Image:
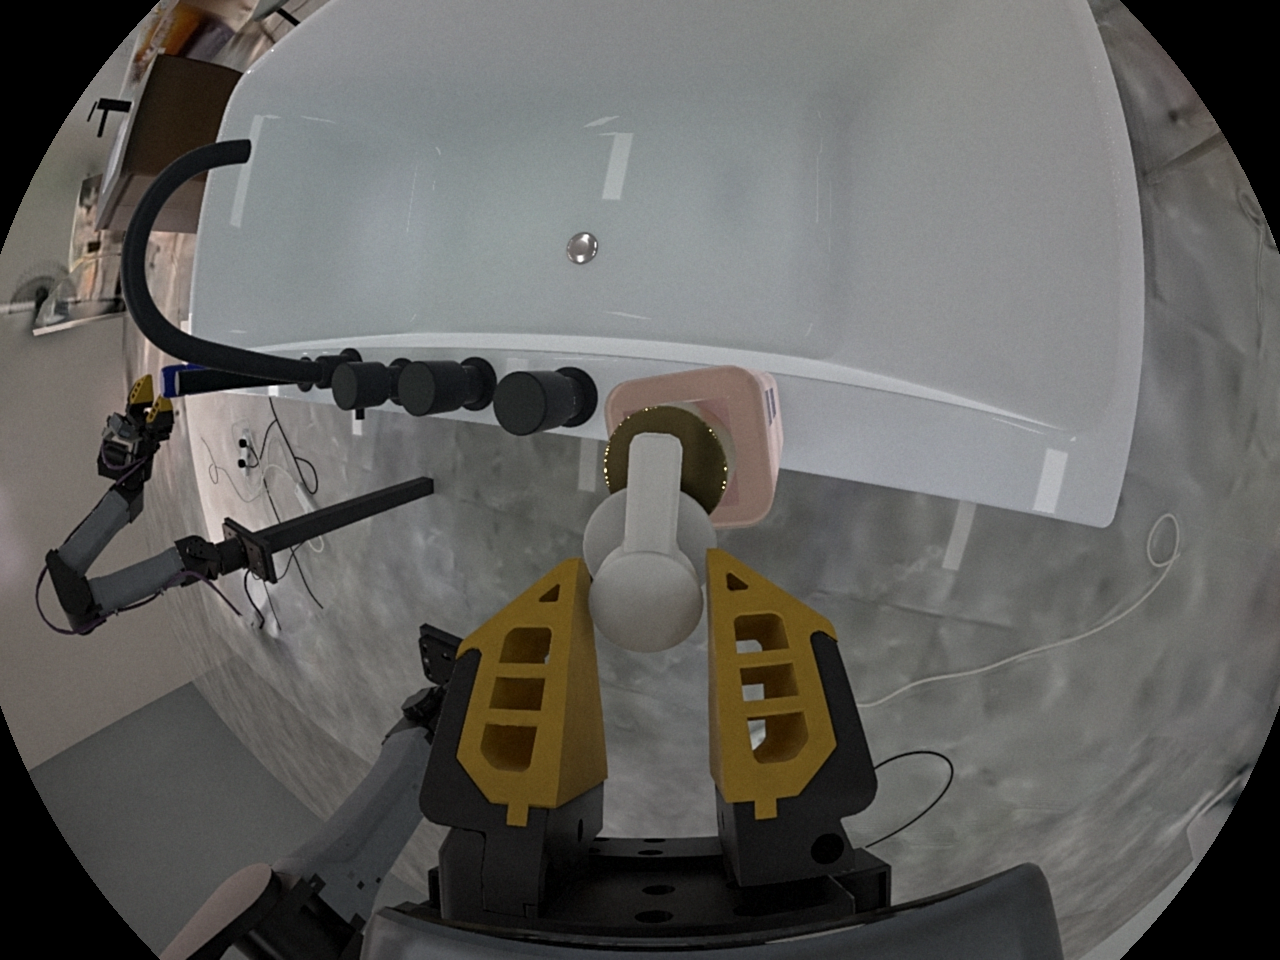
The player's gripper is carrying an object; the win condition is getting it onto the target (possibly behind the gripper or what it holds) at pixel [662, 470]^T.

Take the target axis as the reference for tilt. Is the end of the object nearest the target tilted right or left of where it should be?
left

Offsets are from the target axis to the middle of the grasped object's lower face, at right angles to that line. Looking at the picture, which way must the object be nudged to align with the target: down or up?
Up

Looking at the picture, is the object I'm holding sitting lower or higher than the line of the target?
lower

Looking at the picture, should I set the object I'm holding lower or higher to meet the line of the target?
higher

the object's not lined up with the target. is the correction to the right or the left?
to the right

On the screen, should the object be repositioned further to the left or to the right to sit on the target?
It should be repositioned further to the right.

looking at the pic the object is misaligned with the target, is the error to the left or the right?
to the left
